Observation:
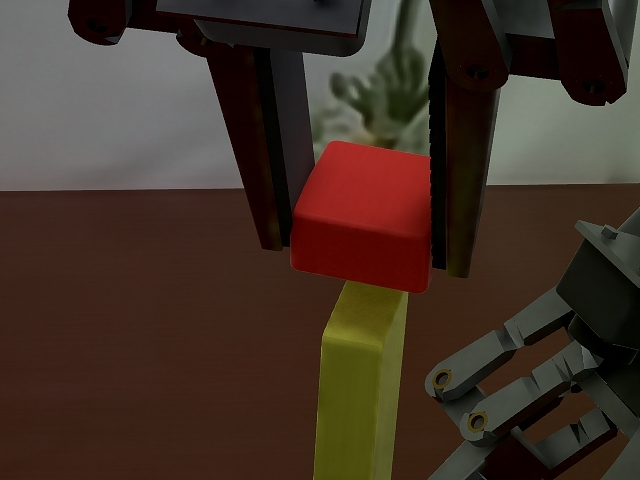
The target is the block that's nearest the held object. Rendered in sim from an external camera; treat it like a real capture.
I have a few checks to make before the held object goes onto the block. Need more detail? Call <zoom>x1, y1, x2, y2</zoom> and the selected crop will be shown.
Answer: <zoom>230, 160, 480, 410</zoom>
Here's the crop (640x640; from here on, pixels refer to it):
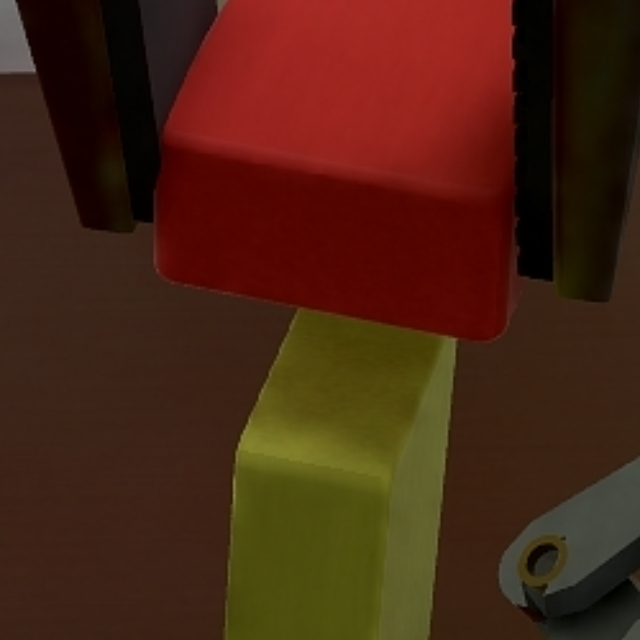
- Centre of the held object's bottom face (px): (370, 214)
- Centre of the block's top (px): (351, 366)
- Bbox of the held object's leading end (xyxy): [146, 86, 584, 353]
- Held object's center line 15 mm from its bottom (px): (376, 66)
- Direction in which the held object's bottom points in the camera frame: [-0.01, 0.80, 0.59]
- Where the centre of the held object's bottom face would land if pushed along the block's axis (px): (362, 338)
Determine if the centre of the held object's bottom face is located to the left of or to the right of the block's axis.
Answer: Right
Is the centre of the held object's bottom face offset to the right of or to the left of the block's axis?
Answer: Right
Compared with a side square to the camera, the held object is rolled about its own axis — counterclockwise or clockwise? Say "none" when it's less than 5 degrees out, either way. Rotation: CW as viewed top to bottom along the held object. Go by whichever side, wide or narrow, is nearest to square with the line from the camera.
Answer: Clockwise
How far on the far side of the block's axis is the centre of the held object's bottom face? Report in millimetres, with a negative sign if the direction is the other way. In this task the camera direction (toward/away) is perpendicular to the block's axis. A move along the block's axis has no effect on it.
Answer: +4.3
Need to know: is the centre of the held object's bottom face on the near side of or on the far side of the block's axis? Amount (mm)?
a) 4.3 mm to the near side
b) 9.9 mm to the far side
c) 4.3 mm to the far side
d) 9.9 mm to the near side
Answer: c
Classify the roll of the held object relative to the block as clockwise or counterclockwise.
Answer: Clockwise
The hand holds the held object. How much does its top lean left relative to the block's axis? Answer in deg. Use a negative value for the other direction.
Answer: +1
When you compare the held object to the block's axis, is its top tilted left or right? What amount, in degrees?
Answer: Left, 1 degree
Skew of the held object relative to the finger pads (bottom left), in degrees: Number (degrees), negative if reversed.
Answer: 0
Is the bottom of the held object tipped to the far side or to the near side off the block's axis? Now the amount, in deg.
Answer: Far side, 4 degrees
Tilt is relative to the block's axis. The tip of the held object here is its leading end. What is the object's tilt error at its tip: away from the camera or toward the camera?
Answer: The tip is off by 4° away from the camera.
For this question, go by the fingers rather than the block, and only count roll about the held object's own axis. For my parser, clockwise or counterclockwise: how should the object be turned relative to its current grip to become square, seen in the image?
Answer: counterclockwise
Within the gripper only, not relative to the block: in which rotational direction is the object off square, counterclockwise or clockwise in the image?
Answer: Clockwise
